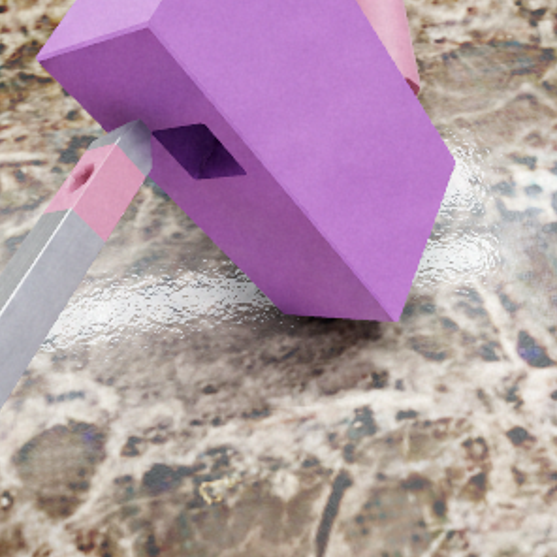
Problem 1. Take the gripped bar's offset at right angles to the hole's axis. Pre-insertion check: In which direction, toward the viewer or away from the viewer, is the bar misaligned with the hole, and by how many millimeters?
Toward the viewer, 2.1 mm

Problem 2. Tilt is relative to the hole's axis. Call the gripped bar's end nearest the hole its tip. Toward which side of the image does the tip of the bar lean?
Right

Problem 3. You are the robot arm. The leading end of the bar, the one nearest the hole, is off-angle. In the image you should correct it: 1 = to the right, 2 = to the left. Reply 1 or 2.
2

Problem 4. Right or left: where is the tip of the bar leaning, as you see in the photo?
right

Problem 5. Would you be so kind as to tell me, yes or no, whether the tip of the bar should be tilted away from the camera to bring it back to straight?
No

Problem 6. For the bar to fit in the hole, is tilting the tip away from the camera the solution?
No

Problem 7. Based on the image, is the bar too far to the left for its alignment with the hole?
Yes
